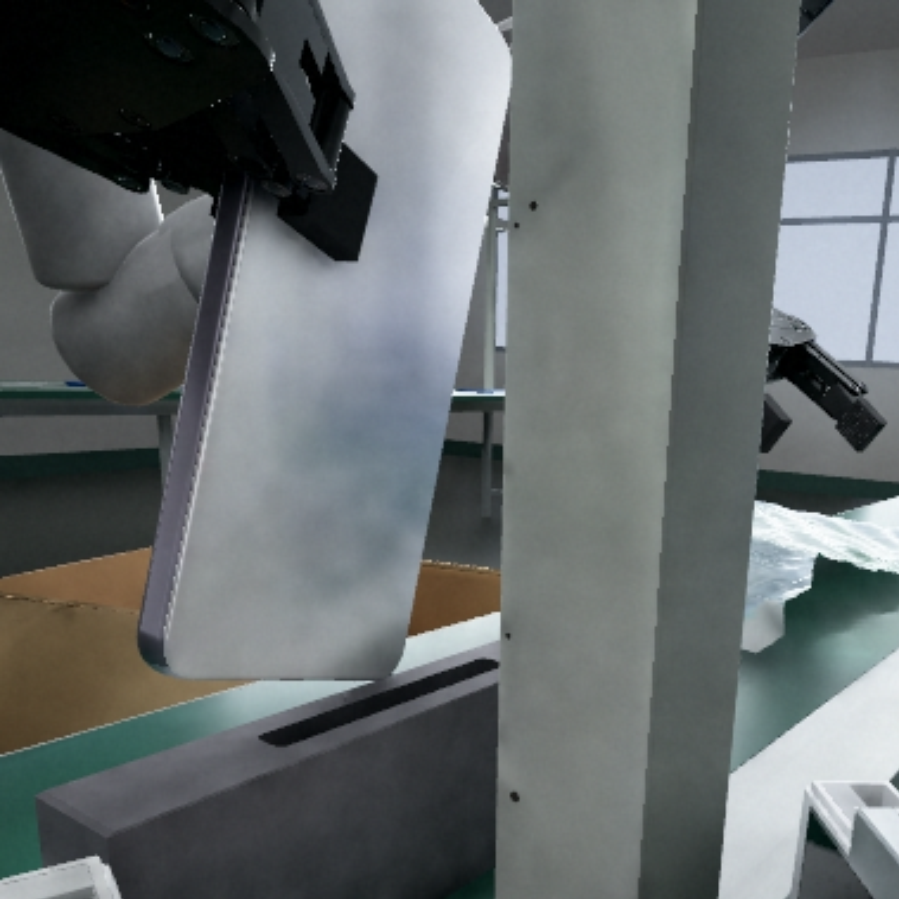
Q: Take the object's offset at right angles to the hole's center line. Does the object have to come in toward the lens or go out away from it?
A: out
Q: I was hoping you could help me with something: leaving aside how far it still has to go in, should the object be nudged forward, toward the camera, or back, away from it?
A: back
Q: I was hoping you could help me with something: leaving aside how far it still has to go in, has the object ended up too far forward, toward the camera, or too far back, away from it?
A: forward
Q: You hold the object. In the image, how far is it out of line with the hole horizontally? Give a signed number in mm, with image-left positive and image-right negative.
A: +25.7 mm
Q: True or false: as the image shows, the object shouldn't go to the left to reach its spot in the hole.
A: True
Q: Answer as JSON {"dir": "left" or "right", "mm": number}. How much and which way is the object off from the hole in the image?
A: {"dir": "left", "mm": 25.7}
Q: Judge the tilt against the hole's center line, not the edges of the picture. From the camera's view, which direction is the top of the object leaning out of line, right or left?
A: Right
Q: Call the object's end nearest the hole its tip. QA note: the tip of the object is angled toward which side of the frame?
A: Left
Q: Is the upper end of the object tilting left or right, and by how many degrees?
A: Right, 11 degrees
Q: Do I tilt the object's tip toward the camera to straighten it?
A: No.
